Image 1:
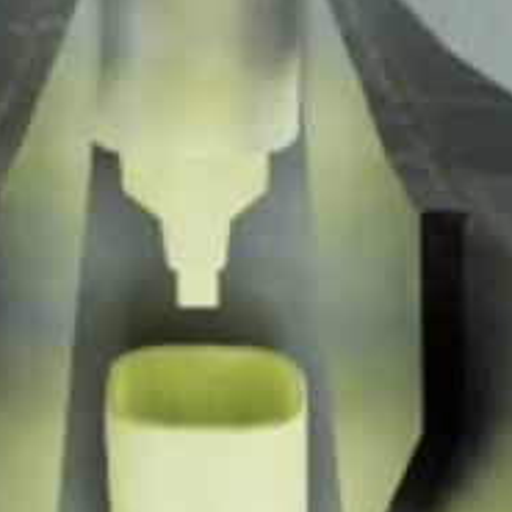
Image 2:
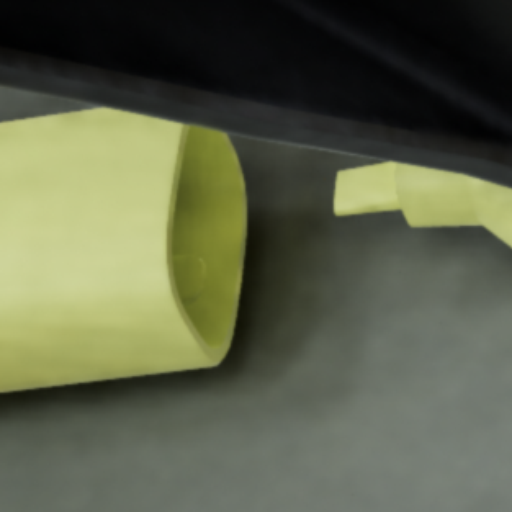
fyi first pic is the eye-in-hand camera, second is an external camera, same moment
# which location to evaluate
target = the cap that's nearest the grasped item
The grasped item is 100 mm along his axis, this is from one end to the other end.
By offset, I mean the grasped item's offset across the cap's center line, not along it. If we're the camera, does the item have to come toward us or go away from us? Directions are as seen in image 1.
away from us

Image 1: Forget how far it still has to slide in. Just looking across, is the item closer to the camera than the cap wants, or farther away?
closer
